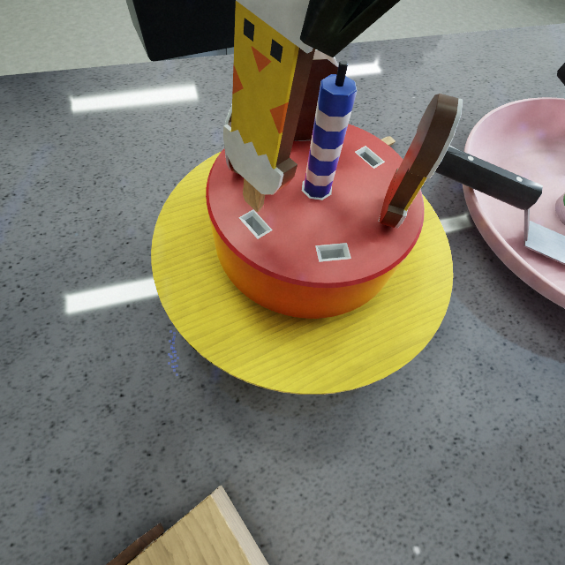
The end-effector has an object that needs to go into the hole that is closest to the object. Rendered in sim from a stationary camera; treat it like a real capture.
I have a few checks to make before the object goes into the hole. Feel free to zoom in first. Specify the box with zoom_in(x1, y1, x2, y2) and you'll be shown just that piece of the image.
zoom_in(170, 130, 330, 290)
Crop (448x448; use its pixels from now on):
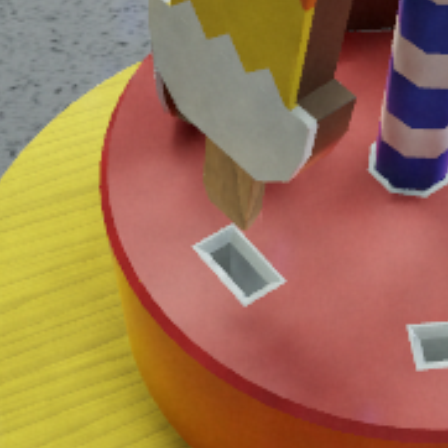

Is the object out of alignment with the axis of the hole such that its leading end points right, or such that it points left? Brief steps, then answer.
Leading end at (229, 213)
30 mm back along its center line: (251, 41)
If it were straight, that would be at (224, 37)
The difference has a component of 26.9 px right
At about 8.96 px/mm, that's 26.9 / 8.96 = 3.0 mm
Its back end leans asin(3.0 / 30) = 6° that way, so its leading end points left
Answer: left

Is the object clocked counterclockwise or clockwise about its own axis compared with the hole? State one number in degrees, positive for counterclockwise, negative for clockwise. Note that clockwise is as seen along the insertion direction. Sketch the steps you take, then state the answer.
Across its leading end, its midline runs from (209, 195) to (248, 231)
Matched to the hole, that would run from (212, 194) to (246, 233)
So it's rolled about 7° counterclockwise
Answer: +7

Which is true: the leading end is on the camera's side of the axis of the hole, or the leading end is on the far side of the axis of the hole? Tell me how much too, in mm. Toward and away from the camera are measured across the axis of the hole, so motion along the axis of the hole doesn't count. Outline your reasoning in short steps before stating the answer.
Leading end at (229, 213), hole at (238, 263)
Gap along the axis ≈ 15.0 mm
Pushed straight in, it lands at (230, 277)
Its miss has a component of 13.3 px towards the camera
Scale that way ≈ 5.24 px/mm
Offset = 13.3 / 5.24 = 2.5 mm
Answer: camera's side, 2.5 mm

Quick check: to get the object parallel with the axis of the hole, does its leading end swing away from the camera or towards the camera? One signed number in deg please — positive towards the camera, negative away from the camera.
+1
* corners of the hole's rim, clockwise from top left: (201, 247), (231, 230), (276, 280), (246, 298)
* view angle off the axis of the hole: 37 degrees
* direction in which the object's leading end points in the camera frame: [-0.17, 0.44, 0.88]
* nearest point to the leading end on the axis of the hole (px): (237, 199)
